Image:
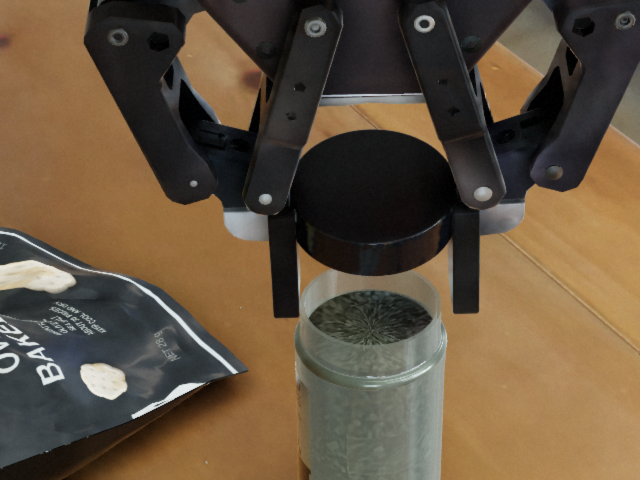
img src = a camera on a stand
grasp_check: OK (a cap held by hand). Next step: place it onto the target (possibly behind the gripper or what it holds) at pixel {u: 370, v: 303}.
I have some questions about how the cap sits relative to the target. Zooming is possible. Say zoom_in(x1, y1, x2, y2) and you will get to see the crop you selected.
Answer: zoom_in(160, 30, 540, 410)
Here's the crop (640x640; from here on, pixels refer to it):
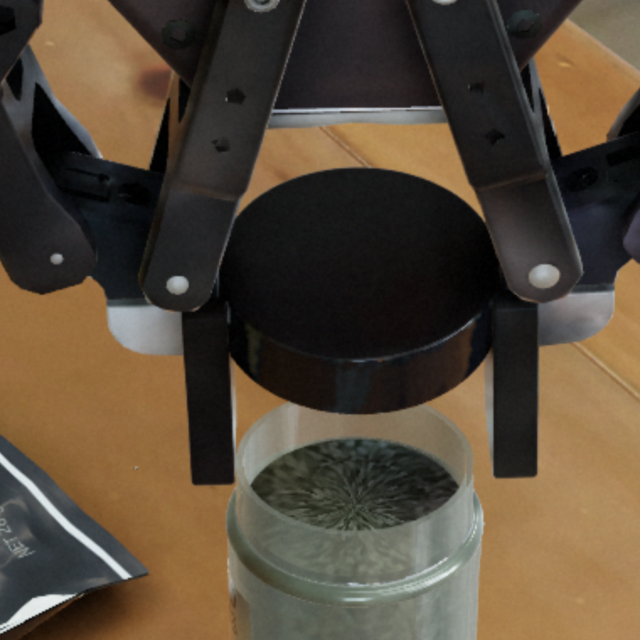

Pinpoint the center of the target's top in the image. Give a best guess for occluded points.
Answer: (355, 460)

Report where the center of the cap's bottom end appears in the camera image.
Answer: (358, 315)

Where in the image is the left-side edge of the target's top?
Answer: (235, 459)

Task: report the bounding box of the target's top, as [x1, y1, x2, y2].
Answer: [236, 390, 474, 534]

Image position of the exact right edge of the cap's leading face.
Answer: (498, 315)

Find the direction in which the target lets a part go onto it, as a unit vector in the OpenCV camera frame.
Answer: [0.01, 0.81, 0.58]

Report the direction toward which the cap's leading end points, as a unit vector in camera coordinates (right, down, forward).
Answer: [0.02, 0.71, 0.71]

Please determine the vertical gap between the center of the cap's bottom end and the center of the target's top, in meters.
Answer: 0.035

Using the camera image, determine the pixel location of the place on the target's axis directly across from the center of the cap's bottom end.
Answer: (356, 290)

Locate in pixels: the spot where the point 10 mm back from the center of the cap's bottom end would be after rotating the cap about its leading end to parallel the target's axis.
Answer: (358, 263)

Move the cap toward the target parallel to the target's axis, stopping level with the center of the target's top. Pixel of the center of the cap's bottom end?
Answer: (357, 485)

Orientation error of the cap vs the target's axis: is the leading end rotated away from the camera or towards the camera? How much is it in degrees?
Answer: 9.4° away

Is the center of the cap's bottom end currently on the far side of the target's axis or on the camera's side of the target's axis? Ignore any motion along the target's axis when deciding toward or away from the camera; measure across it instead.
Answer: Camera's side

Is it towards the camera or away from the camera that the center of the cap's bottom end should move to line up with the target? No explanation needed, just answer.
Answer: Away

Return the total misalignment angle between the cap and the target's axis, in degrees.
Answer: 9.4
